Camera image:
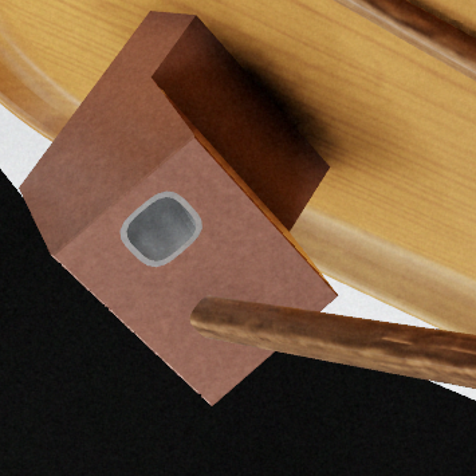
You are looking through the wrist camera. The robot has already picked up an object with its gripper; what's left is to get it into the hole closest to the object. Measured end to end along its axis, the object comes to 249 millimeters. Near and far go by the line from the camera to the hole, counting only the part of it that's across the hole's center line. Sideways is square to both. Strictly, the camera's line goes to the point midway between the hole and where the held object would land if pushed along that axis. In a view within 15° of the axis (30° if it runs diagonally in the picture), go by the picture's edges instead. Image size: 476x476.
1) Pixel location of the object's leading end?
[206, 316]

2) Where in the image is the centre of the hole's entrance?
[161, 229]

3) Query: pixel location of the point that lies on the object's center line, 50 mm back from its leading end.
[381, 345]

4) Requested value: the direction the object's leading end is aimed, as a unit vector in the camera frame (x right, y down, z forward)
[-0.59, 0.06, 0.80]

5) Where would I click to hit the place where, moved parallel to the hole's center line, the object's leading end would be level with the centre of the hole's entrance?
[151, 226]

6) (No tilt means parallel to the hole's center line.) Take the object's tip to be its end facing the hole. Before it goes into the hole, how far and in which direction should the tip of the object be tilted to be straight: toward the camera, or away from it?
16.9° toward the camera

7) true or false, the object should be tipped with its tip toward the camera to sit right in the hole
true

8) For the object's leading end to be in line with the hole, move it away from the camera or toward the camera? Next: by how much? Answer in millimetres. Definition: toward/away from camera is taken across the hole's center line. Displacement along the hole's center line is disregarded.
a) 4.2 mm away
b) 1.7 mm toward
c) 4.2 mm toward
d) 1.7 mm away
d

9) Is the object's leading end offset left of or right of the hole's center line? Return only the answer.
left

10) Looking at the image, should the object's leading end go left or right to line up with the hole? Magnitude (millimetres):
right, 1.4 mm

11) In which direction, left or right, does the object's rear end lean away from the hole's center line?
right
